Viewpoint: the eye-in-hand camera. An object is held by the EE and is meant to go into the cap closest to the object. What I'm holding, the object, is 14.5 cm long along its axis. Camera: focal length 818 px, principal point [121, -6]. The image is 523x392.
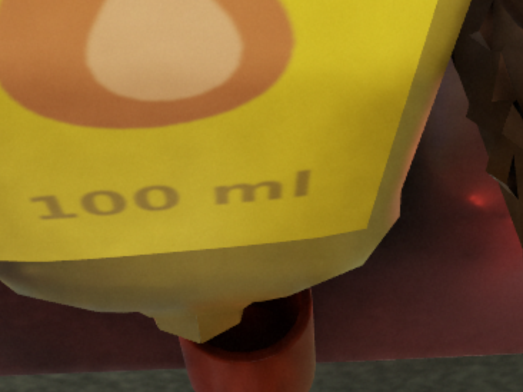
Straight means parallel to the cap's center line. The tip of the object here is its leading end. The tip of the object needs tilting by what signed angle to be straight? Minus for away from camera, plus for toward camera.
+16°
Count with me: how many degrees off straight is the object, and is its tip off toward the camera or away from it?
16 degrees, away from the camera.
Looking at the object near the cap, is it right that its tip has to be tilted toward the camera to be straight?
Yes
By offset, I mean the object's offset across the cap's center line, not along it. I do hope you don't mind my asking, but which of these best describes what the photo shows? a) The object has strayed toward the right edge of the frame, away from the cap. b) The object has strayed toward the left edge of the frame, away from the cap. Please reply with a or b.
b
